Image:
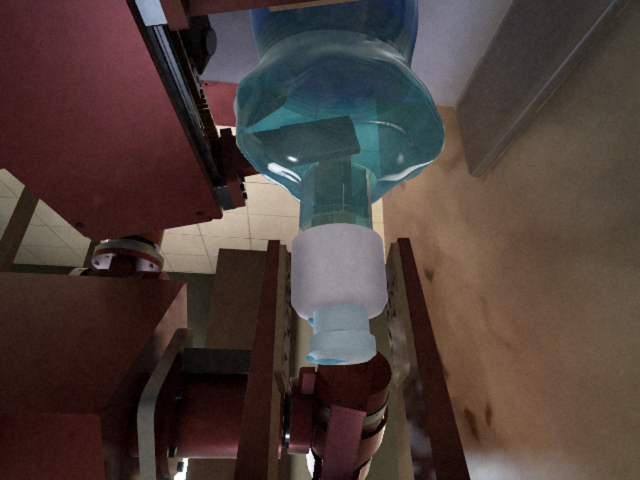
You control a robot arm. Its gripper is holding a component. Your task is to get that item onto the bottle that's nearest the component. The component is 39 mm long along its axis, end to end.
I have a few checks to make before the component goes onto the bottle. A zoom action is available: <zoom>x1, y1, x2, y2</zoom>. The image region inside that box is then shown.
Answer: <zoom>240, 170, 470, 400</zoom>
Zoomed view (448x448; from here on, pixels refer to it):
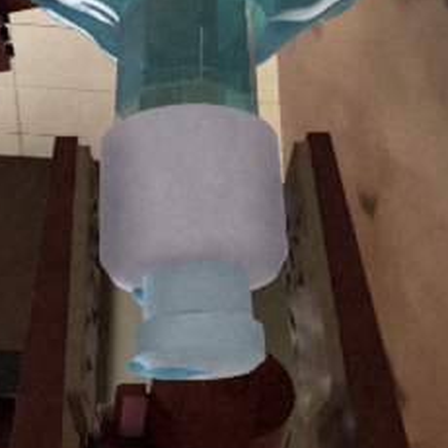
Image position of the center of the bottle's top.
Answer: x=188, y=116
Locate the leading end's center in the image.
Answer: x=189, y=148
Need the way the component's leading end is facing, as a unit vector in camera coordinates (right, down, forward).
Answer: [-0.02, -0.89, 0.46]
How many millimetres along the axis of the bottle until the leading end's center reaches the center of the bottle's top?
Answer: 5.4 mm
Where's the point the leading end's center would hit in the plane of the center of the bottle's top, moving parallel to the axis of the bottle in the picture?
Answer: x=188, y=120
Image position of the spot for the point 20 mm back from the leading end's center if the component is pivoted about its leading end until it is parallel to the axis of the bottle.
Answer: x=190, y=257
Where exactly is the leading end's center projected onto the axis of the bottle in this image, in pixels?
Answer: x=188, y=144
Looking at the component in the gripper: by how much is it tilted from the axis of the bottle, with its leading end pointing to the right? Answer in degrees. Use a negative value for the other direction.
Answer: -1.5
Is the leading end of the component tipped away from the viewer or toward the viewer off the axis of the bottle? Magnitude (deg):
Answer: 0.1 degrees toward
